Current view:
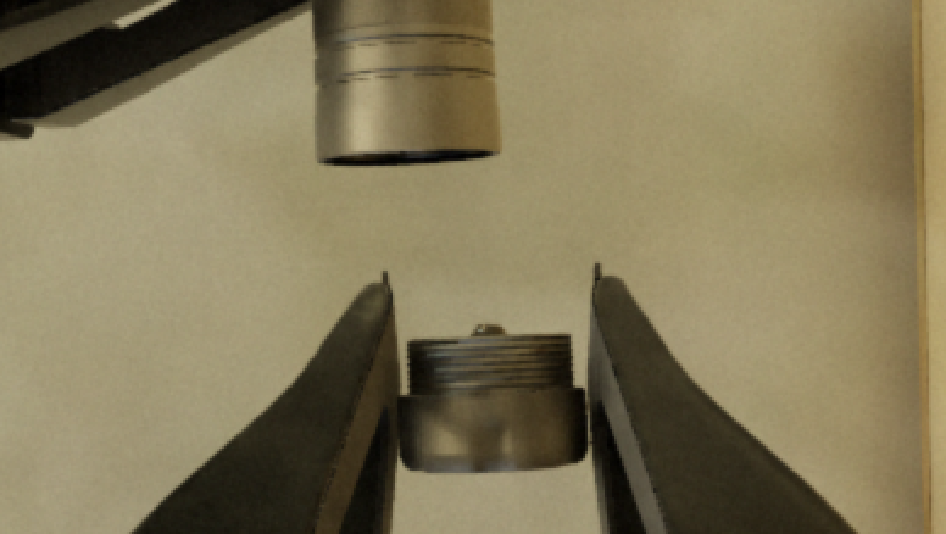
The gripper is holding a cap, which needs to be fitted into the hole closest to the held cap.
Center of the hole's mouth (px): [409, 158]
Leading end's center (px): [488, 323]
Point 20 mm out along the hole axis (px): [416, 300]
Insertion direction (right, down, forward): [-0.05, -0.99, 0.13]
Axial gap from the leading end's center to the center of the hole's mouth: 23.9 mm
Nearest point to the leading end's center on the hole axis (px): [417, 328]
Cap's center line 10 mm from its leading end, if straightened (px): [492, 395]
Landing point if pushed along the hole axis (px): [479, 156]
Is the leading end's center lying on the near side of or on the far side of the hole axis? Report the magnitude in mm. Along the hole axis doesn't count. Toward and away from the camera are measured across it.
Can't tell exactly from this view: somewhere between 7.0 mm to the near side and 11.0 mm to the far side. A closer look or another angle would help.
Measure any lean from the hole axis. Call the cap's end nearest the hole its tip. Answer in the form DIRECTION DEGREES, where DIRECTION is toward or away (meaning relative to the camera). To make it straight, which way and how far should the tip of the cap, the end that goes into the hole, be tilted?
toward 5
